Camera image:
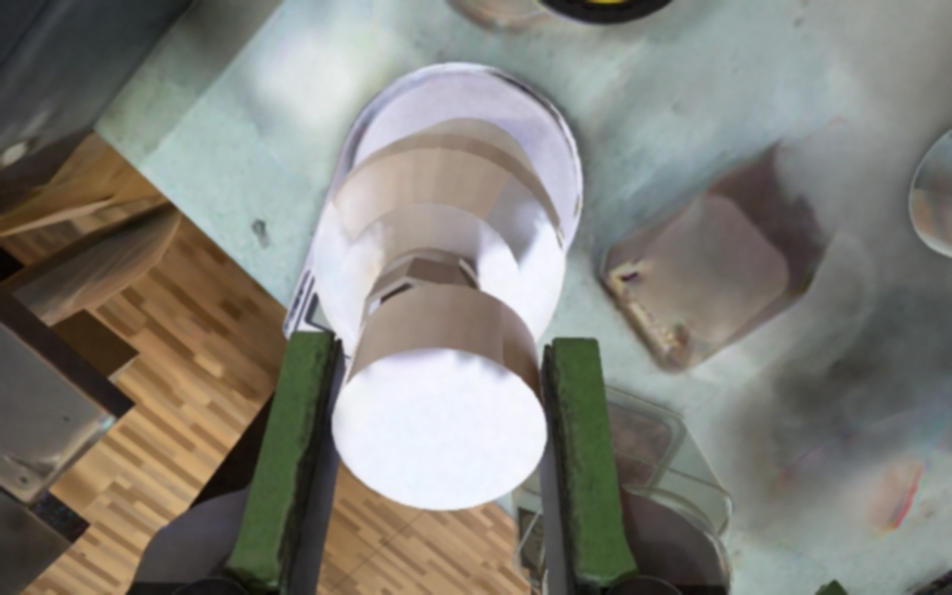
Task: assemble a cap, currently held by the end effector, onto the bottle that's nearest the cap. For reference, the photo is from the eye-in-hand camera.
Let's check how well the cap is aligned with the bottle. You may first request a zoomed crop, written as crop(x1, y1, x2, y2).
crop(270, 140, 620, 490)
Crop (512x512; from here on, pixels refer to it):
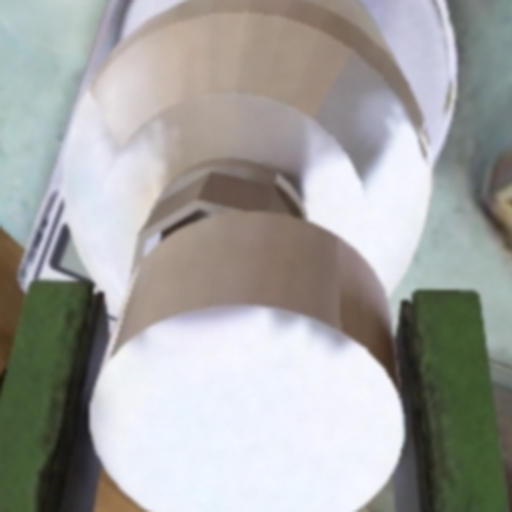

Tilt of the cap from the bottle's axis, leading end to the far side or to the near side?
near side

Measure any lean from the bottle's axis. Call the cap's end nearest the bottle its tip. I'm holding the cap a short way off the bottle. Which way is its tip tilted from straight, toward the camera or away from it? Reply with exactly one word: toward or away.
toward

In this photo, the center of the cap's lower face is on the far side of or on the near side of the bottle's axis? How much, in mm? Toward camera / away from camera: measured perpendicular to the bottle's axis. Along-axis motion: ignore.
7.0 mm to the near side

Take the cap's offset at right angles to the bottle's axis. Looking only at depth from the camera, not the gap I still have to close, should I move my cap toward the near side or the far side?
Toward the far side.
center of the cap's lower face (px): (257, 327)
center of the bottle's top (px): (214, 286)
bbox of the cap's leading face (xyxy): [122, 210, 391, 427]
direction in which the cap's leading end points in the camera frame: [0.02, -0.51, 0.86]
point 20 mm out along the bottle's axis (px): (196, 344)
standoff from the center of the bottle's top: 25.8 mm
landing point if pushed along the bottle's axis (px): (269, 255)
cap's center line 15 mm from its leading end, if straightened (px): (247, 387)
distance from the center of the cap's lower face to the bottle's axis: 9.9 mm
